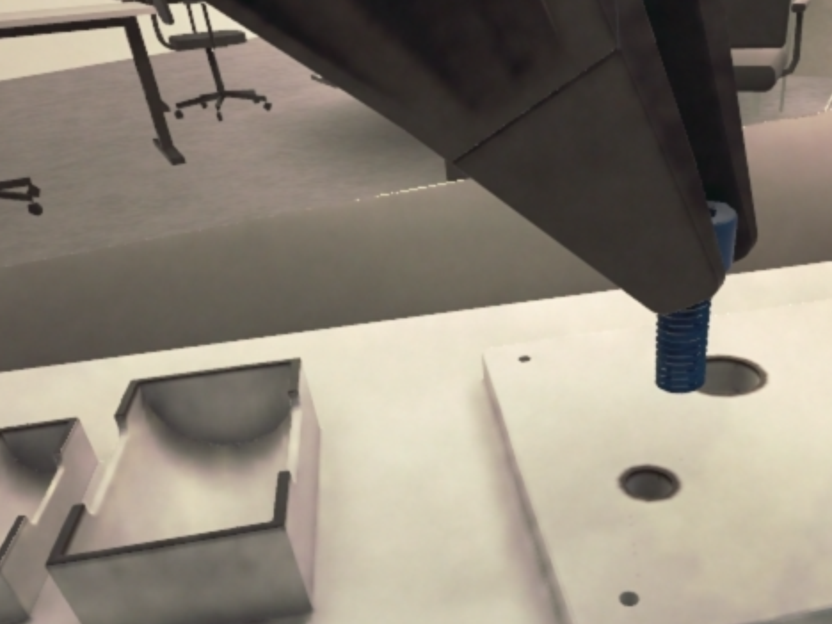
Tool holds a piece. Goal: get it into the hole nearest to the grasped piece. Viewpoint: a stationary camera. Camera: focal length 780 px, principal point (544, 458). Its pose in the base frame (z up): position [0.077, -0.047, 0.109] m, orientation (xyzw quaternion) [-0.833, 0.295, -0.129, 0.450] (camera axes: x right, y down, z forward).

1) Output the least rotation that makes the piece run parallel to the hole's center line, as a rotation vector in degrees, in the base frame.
[-1, 0, 0]

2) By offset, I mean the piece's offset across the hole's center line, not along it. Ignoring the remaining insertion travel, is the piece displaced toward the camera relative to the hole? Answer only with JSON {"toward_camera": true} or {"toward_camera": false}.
{"toward_camera": true}

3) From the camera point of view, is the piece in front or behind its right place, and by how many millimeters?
In front, 13.2 mm

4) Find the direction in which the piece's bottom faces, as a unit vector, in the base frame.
[0.00, 0.02, -1.00]

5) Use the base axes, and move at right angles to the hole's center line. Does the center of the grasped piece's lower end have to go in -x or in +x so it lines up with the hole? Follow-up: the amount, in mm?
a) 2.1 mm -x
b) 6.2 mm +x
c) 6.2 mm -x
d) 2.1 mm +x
b

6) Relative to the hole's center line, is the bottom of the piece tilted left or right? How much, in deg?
1° left

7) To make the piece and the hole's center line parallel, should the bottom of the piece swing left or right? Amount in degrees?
1° right

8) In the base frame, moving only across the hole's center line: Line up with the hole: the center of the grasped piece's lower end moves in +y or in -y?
+y

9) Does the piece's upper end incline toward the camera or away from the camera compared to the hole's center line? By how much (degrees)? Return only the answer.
1° toward

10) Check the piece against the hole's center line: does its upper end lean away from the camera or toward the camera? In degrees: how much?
1° toward

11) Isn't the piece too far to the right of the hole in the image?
Yes

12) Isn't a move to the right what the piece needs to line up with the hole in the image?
No

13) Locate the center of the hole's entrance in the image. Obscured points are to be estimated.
(648, 482)

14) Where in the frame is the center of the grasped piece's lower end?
(679, 383)

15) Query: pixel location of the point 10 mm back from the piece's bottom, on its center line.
(683, 327)

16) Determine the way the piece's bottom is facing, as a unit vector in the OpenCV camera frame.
[0.04, 0.82, 0.58]

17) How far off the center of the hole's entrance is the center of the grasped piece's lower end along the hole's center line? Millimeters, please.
30.1 mm

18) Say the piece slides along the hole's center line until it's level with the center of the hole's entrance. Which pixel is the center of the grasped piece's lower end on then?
(672, 525)
